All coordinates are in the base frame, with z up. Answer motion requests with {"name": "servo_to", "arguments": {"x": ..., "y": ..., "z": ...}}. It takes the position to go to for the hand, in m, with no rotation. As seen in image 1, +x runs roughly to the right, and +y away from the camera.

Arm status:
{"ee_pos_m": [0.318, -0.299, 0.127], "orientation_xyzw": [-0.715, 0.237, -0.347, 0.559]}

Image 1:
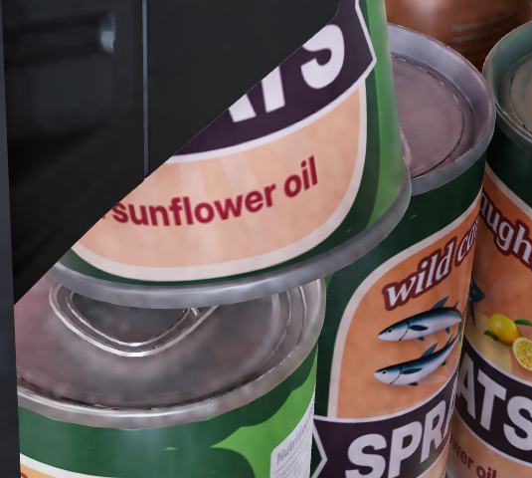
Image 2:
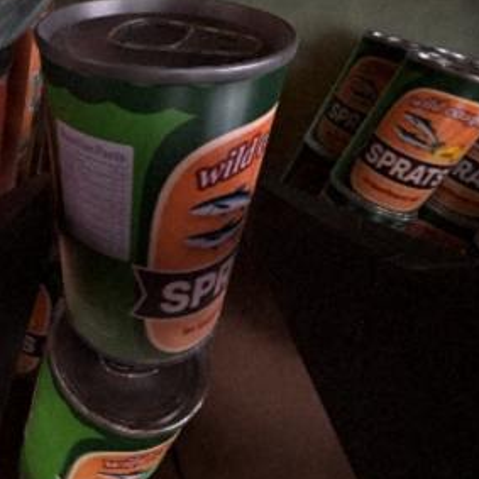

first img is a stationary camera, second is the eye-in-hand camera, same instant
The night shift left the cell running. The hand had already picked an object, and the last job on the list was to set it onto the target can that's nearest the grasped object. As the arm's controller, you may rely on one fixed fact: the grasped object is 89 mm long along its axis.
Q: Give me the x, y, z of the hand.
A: [0.318, -0.299, 0.127]

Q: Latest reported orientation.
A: [-0.715, 0.237, -0.347, 0.559]

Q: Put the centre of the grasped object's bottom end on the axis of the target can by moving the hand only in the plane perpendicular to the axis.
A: {"name": "servo_to", "arguments": {"x": 0.307, "y": -0.306, "z": 0.127}}

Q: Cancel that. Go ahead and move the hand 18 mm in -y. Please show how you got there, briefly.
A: Now at [0.318, -0.299, 0.127]
Move by [0.000, -0.018, 0.000]
x: 0.318 + 0.000 = 0.318
y: -0.299 - 0.018 = -0.317
z: 0.127 + 0.000 = 0.127
So: {"name": "servo_to", "arguments": {"x": 0.318, "y": -0.317, "z": 0.127}}
